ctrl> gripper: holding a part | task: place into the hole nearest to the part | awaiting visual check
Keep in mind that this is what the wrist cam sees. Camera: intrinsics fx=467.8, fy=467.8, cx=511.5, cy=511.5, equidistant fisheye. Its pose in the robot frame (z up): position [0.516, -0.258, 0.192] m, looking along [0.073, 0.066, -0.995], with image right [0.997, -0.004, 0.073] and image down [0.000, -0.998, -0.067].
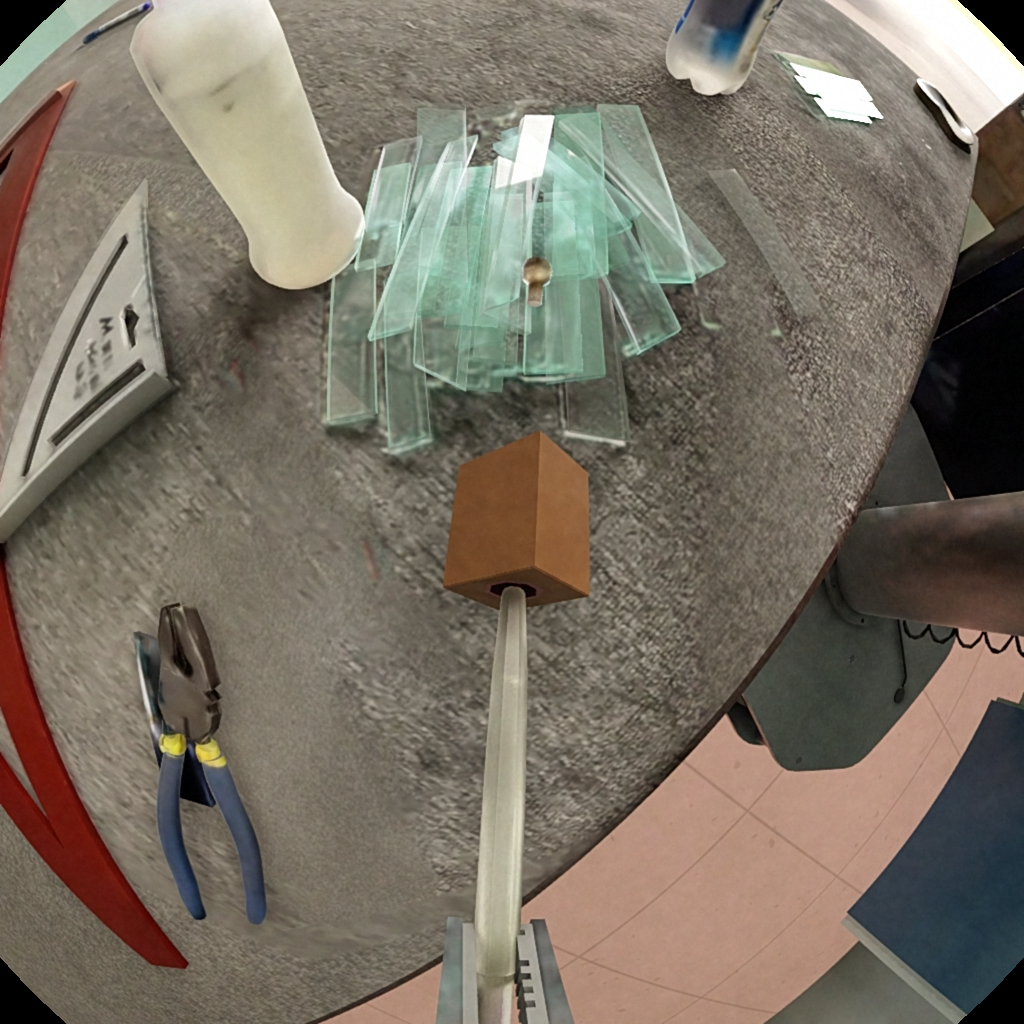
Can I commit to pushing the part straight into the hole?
Not yet. Tilt the part's tail end 10° farther from the camera, pivoting on its leading end. Shift the part 0.5 cm farther from the camera. Then push it straight in.
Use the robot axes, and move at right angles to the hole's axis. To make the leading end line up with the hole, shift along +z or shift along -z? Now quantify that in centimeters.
-z, 0.4 cm
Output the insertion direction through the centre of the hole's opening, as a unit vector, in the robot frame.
[0.10, 0.91, -0.41]
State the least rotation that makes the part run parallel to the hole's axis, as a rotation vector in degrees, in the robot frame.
[10, -1, 0]
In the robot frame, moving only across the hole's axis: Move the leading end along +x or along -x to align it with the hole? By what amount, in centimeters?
0.0 cm
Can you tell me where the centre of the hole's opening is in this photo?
(513, 590)
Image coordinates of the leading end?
(513, 591)
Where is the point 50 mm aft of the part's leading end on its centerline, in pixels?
(505, 755)
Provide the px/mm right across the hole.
3.2
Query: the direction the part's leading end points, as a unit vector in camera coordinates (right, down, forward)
[0.04, -0.78, 0.62]
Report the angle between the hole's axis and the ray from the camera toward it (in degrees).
71°
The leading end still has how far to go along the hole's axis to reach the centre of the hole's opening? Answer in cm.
0.2 cm
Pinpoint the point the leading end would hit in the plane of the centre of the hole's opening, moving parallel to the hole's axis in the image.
(513, 585)
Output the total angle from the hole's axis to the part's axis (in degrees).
10°
